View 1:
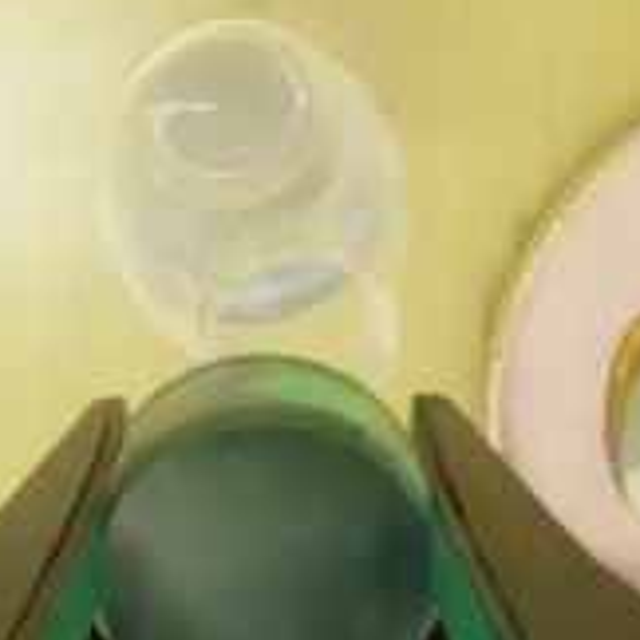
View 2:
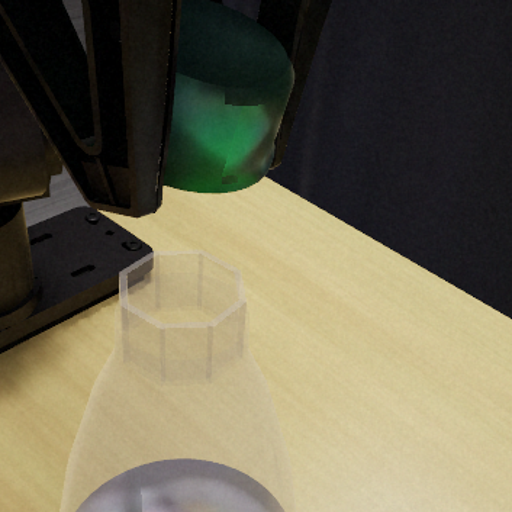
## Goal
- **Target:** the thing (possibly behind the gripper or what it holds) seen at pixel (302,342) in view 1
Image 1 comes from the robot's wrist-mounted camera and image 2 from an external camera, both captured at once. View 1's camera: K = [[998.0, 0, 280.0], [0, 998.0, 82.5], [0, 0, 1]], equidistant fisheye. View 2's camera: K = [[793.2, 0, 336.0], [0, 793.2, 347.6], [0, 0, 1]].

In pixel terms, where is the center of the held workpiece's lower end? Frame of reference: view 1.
[263, 507]
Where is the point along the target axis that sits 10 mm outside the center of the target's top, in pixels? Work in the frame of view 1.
[313, 375]
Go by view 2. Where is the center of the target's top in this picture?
[183, 286]
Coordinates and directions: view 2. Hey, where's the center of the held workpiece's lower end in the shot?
[185, 134]
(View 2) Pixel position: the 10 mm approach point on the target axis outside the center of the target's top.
[183, 244]
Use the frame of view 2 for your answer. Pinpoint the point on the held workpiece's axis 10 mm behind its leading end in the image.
[196, 85]
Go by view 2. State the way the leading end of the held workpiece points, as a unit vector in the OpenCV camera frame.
[-0.33, 0.64, 0.69]
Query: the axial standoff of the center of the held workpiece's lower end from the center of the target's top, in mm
26
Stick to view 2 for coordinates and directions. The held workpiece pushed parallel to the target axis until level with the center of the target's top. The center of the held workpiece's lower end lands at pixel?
[183, 254]
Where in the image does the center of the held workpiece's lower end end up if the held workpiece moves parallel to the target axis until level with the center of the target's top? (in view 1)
[244, 398]
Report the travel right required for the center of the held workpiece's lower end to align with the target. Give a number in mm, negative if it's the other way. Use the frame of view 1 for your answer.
8
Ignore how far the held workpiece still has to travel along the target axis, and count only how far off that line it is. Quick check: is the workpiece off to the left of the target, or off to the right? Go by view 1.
It's off to the left.
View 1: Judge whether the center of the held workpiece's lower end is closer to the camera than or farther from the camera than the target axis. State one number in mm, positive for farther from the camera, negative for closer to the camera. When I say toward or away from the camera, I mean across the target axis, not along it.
5
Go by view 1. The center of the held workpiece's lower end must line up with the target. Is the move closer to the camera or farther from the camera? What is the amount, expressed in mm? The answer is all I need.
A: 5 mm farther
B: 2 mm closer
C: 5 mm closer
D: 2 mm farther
C
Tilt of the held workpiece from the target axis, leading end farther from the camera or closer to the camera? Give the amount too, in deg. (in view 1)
12° farther
